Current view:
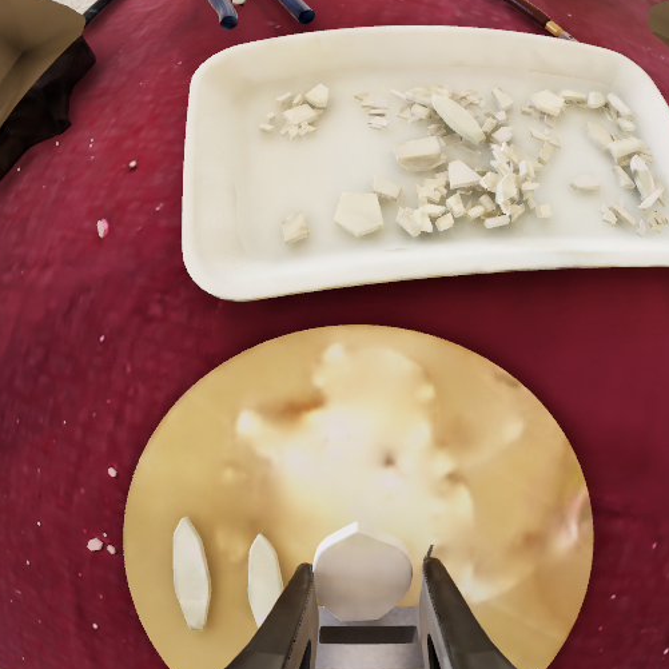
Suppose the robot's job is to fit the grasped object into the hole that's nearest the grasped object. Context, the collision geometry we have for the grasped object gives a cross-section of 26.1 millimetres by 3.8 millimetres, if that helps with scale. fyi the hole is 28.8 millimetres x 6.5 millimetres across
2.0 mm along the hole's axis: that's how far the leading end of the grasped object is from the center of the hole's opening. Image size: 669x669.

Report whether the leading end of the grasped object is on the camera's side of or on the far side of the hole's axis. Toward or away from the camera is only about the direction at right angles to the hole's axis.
Far side
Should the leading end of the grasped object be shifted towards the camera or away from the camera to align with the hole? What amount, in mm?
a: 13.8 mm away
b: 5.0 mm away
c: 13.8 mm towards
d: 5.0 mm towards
d
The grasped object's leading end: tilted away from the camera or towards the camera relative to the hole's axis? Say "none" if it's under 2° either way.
none
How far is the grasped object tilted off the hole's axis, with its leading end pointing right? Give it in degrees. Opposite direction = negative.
0
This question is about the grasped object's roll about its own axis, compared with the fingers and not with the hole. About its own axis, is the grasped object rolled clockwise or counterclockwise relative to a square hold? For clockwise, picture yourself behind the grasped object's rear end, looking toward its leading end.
Counterclockwise
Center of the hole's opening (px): [368, 635]
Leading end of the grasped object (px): [358, 617]
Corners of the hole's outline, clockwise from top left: [319, 625], [416, 624], [419, 642], [318, 643]
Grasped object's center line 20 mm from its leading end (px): [360, 580]
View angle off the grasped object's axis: 30°
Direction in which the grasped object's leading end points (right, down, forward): [-0.03, 0.90, 0.43]
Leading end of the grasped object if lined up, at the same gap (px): [369, 632]
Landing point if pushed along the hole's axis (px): [358, 620]
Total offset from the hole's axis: 6.0 mm
